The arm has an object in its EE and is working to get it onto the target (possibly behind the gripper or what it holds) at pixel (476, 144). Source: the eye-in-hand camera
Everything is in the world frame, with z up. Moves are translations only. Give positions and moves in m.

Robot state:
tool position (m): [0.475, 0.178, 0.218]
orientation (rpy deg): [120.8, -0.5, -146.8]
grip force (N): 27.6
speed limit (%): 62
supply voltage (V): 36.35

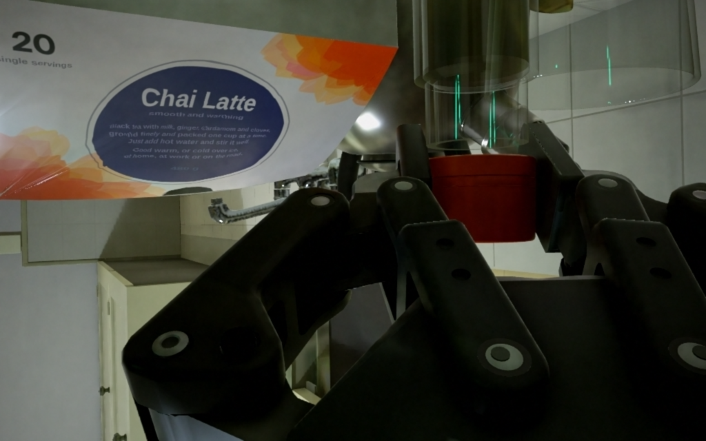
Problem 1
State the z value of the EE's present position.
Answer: 0.218
